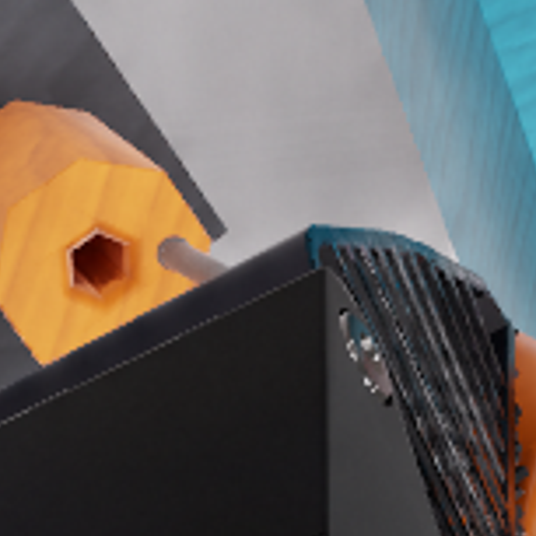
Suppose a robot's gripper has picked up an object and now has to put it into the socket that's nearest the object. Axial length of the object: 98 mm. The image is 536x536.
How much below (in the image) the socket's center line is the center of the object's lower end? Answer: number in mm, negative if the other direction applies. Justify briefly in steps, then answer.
Leading end at [168, 250], socket at [103, 267]
Gap along the axis ≈ 12.1 mm
Pushed straight in, it lands at [143, 228]
Its miss has a component of 37.2 px toward the top of the picture
Scale that way ≈ 9.43 px/mm
Offset = 37.2 / 9.43 = 3.9 mm
=> -3.9
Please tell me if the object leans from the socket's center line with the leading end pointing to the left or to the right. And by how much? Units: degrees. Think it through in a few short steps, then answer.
Leading end at [168, 250]
10 mm back along its center line: [200, 268]
If it were straight, that would be at [190, 270]
The difference has a component of 9.7 px to the right
At about 10.11 px/mm, that's 9.7 / 10.11 = 1.0 mm
Its rear end leans asin(1.0 / 10) = 6° that way, so its leading end points to the left
=> Left, 6 degrees
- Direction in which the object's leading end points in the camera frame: [-0.36, -0.08, 0.93]
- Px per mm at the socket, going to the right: 9.5
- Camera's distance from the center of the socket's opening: 28.2 cm
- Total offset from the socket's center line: 5.9 mm
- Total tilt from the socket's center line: 6 degrees
